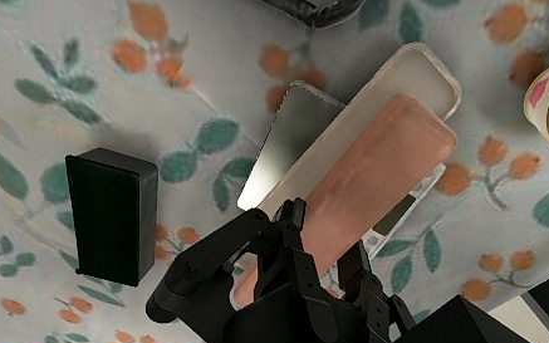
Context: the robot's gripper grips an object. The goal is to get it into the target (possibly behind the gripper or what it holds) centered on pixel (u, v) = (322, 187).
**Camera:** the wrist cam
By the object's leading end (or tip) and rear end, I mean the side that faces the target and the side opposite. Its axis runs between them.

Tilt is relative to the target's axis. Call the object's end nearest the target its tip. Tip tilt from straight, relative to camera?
2° toward the camera.
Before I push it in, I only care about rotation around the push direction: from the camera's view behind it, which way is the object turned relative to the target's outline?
Counterclockwise
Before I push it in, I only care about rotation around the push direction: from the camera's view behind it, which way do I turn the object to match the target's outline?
Clockwise
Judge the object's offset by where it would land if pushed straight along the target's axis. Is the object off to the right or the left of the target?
It's off to the right.
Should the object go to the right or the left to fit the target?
It should go to the left.
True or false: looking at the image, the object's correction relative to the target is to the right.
False
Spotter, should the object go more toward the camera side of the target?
Yes
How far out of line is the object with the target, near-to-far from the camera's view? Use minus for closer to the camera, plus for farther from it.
+26 mm
